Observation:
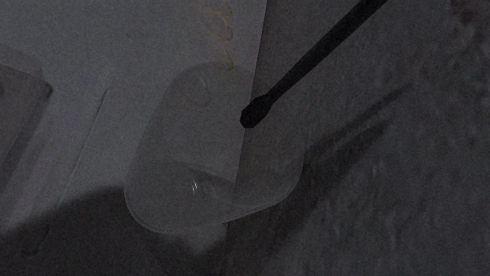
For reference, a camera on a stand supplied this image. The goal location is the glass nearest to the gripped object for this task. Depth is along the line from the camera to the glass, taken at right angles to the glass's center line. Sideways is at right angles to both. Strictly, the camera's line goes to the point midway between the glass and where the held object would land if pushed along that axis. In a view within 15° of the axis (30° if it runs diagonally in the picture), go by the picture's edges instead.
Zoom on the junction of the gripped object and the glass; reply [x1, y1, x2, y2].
[130, 10, 380, 260]
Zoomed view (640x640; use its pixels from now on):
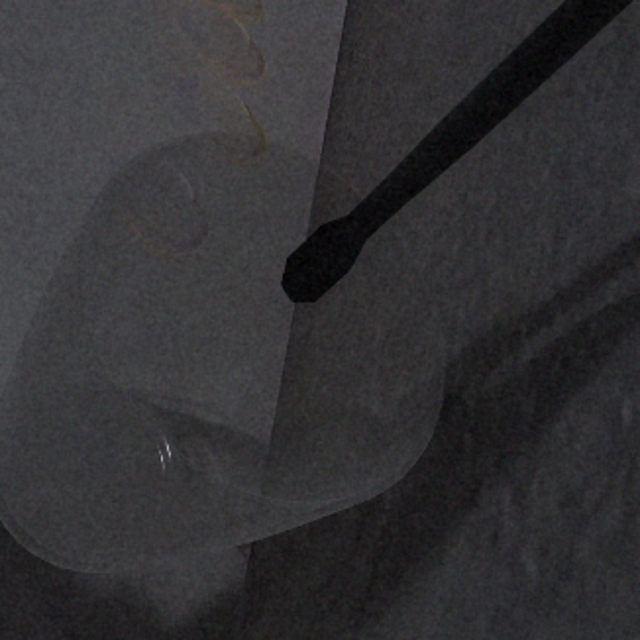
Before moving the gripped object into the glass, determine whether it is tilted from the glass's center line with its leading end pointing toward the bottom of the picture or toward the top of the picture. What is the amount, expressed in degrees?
1 deg down
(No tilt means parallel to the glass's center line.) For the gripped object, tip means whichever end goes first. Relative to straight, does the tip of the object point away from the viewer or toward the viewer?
toward
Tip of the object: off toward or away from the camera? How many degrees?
Toward, 8°
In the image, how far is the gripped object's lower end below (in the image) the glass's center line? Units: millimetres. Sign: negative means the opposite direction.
-1.1
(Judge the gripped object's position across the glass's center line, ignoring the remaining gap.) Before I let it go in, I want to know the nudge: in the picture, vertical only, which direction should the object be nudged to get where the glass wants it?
Down
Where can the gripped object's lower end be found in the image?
x=287, y=292
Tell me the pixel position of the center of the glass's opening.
x=284, y=304
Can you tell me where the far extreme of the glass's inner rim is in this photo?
x=380, y=218
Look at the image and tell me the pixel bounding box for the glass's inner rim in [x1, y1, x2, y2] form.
[88, 137, 440, 501]
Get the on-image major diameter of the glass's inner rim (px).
401
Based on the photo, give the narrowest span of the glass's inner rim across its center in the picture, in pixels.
305
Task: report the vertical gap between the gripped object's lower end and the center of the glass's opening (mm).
2.2
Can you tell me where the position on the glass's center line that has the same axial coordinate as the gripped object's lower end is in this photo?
x=290, y=298
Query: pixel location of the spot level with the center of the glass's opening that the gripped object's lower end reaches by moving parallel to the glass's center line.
x=280, y=298
